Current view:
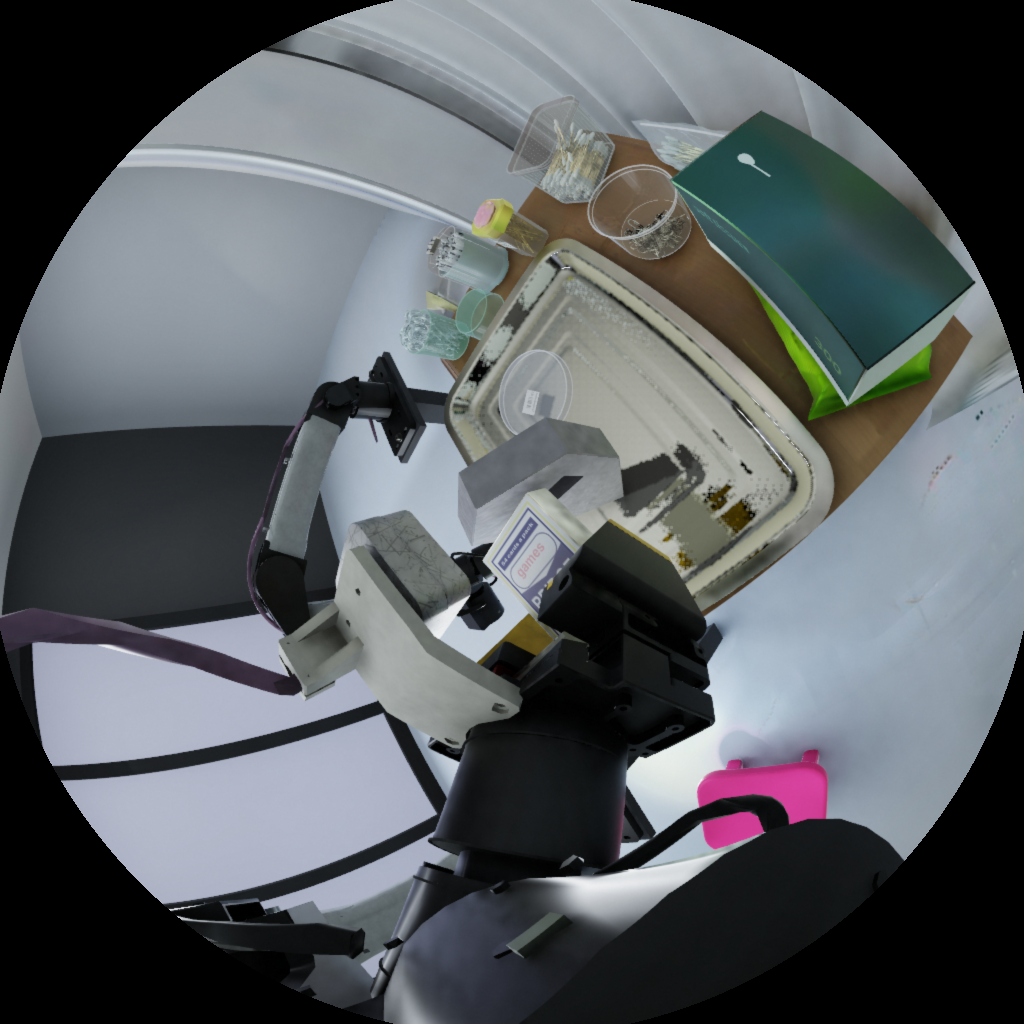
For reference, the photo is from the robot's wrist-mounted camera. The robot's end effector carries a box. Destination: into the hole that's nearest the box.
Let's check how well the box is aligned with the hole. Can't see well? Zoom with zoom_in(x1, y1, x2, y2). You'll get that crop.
zoom_in(360, 430, 600, 670)
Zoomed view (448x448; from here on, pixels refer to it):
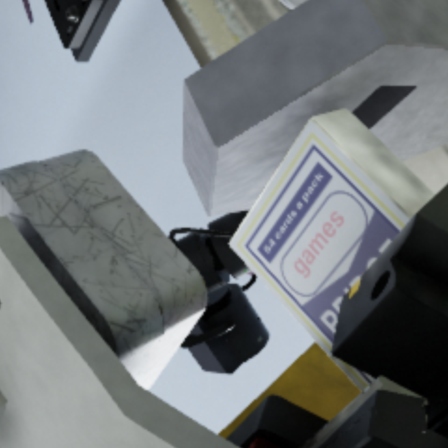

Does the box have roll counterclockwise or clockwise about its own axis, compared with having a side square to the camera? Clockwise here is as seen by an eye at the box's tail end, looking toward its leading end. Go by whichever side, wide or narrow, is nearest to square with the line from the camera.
Counterclockwise

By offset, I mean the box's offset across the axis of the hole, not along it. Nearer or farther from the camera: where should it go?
farther

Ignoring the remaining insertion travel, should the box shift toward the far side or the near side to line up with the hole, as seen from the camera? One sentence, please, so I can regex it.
It should shift toward the far side.

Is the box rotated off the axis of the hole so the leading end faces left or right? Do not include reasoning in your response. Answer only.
Left

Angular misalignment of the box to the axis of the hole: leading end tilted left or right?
Left
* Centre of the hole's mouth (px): [343, 136]
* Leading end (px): [283, 177]
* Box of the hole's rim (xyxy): [274, 85, 418, 184]
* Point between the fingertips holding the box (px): [400, 281]
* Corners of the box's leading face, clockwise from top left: [309, 115], [346, 105], [263, 228], [225, 244]
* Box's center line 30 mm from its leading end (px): [350, 248]
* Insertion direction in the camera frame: [-0.43, -0.83, 0.34]
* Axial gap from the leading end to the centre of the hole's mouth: 8.3 mm
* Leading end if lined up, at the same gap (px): [355, 157]
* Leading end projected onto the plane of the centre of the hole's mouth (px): [272, 154]
